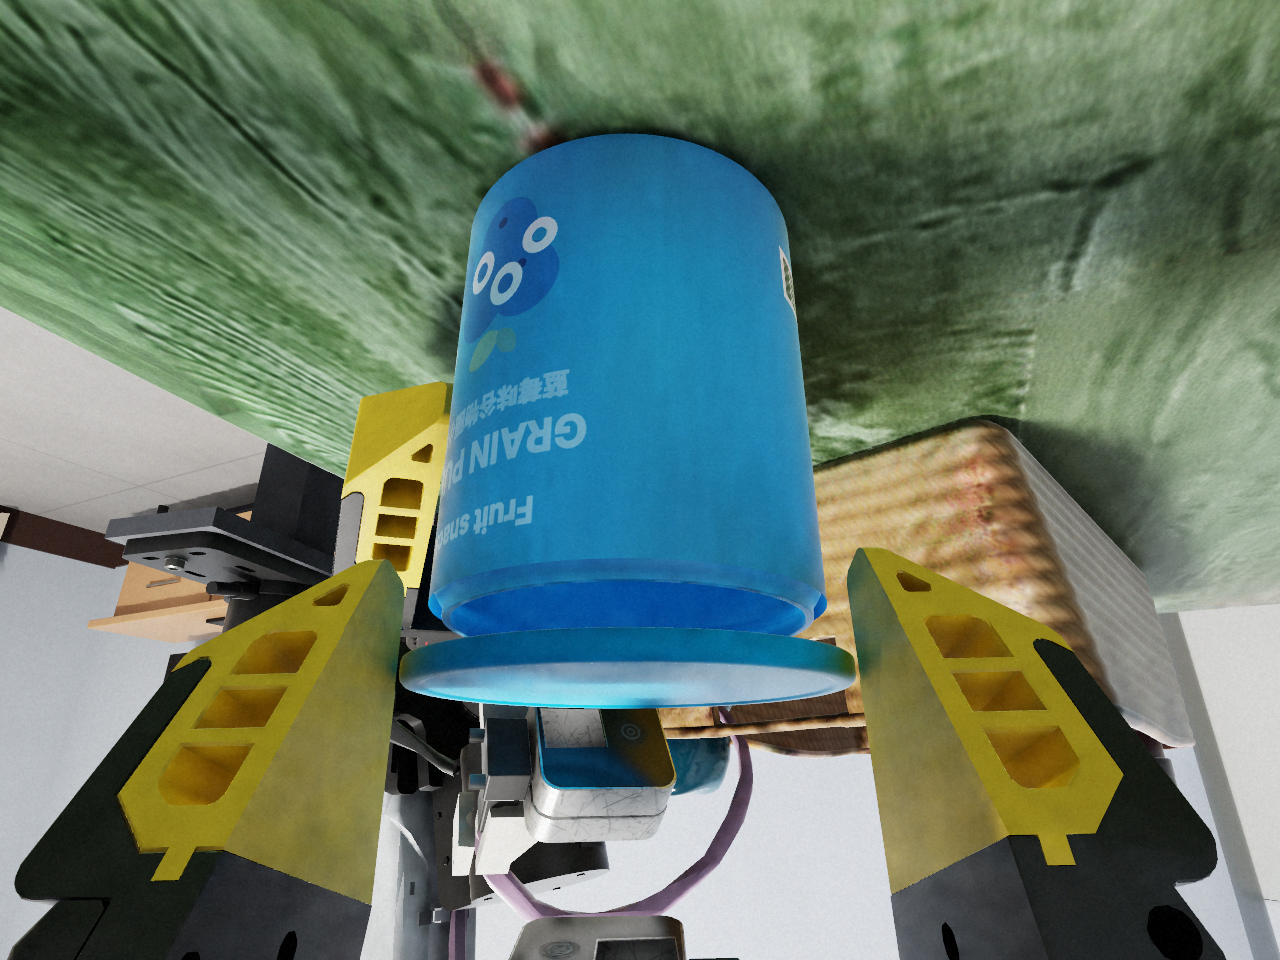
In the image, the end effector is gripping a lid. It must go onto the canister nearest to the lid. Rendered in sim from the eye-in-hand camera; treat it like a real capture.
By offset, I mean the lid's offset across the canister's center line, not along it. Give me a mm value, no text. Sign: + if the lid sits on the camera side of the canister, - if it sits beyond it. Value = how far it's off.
7

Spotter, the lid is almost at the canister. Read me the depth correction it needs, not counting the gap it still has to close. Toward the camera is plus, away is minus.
-7 mm

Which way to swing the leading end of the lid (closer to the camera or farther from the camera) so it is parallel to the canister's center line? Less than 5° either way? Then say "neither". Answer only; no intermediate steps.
neither

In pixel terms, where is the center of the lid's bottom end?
(628, 666)

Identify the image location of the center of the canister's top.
(628, 627)

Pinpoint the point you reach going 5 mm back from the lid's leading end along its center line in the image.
(628, 689)

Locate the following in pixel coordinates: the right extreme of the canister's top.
(810, 627)

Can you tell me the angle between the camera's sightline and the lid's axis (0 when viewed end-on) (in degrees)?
83

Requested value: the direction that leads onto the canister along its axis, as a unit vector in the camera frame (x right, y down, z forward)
[0.00, -0.92, 0.39]

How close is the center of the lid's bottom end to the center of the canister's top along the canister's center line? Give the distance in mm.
11 mm

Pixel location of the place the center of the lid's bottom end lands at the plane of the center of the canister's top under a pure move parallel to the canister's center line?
(628, 621)

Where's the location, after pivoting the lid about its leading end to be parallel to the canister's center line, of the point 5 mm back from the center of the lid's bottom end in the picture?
(628, 689)
